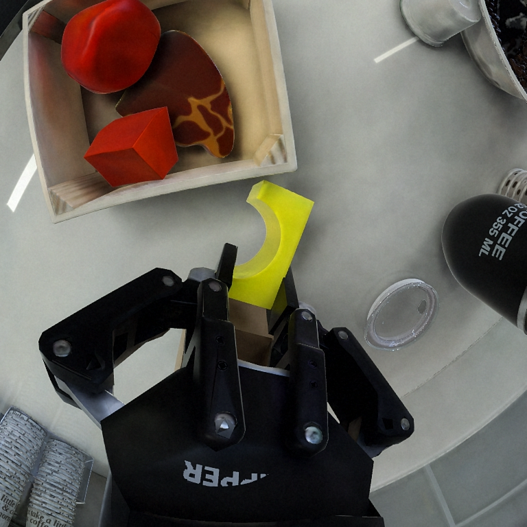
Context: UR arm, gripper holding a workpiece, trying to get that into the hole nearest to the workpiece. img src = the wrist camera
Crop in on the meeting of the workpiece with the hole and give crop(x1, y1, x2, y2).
crop(50, 160, 340, 450)
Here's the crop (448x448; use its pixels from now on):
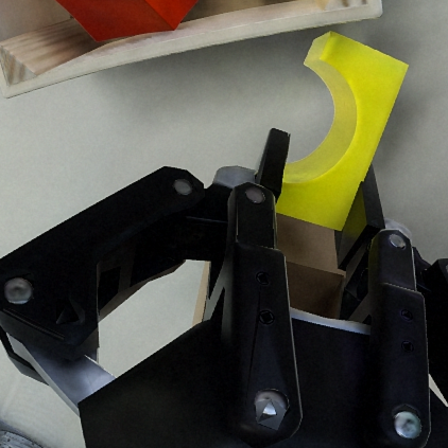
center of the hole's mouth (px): [310, 296]
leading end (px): [299, 208]
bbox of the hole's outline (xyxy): [269, 258, 349, 336]
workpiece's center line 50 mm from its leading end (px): [349, 81]
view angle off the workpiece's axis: 78 degrees
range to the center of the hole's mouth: 15.4 cm
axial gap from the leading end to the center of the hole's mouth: 22.3 mm
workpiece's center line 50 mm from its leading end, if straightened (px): [353, 84]
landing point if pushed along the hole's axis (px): [279, 253]
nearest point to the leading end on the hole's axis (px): [334, 251]

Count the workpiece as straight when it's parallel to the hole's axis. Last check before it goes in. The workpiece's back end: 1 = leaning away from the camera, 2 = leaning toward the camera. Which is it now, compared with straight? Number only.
1

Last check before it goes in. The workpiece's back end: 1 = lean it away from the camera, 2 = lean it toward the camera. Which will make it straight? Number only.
2

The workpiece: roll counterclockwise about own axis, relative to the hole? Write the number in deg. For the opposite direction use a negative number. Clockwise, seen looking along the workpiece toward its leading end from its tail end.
0

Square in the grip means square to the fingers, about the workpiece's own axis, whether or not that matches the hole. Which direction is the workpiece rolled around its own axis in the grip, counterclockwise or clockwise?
counterclockwise

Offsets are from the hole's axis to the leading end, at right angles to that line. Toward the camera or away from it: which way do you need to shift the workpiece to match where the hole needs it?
Toward

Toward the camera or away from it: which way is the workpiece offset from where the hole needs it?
Away

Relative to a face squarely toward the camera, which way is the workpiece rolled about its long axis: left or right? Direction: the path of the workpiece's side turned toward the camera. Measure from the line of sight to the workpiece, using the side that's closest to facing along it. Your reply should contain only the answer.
right

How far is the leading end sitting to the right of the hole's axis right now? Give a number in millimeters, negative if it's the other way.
-17.4
